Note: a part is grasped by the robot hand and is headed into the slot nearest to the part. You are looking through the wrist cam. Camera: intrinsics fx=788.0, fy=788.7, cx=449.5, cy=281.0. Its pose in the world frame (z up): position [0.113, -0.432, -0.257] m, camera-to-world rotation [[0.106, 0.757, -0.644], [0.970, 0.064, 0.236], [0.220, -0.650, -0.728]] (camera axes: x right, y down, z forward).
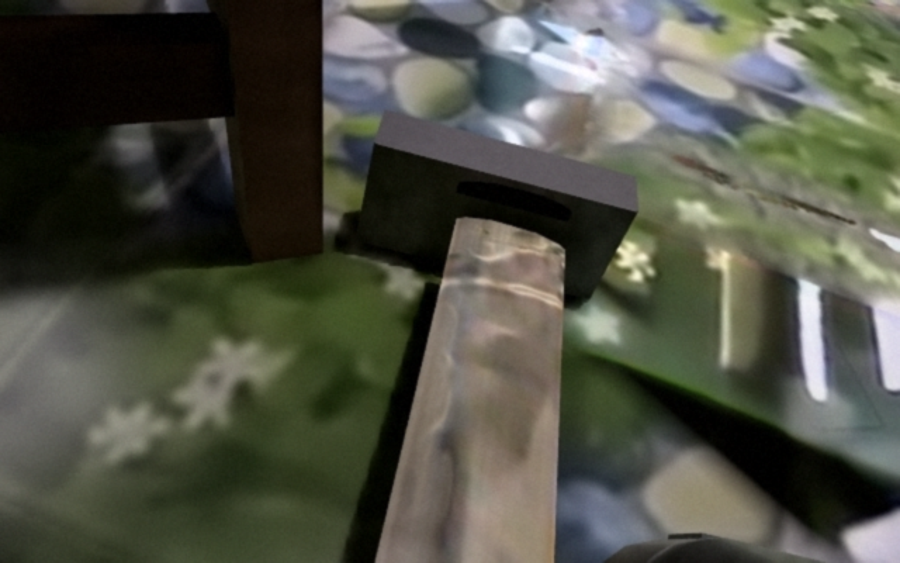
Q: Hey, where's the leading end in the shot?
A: (510, 235)
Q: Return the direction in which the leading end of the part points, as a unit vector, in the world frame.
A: [-0.94, 0.28, -0.18]
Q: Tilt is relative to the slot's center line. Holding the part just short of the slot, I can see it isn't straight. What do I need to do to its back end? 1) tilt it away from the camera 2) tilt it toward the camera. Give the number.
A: 1
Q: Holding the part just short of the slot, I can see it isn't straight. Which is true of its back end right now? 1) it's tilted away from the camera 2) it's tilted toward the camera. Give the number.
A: 2
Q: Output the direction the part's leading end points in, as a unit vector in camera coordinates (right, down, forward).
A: [0.13, -0.58, 0.81]
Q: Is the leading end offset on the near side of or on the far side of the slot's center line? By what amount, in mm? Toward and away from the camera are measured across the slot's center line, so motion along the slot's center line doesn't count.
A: Far side, 12.9 mm
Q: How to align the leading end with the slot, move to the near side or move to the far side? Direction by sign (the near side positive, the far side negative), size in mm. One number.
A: 12.9
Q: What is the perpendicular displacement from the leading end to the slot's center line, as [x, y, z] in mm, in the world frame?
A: [-0.5, -2.2, 12.8]
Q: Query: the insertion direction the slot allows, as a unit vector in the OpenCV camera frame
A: [0.13, -0.72, 0.68]
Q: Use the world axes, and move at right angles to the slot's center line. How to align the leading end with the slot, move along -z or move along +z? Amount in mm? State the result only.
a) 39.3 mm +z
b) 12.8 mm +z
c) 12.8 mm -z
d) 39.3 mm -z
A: b
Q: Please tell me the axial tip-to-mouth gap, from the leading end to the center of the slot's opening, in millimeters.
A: 8.0 mm
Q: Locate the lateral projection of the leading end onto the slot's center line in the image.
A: (514, 211)
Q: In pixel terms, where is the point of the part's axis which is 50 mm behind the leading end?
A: (500, 308)
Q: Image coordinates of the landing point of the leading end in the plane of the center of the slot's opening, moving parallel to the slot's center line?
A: (512, 221)
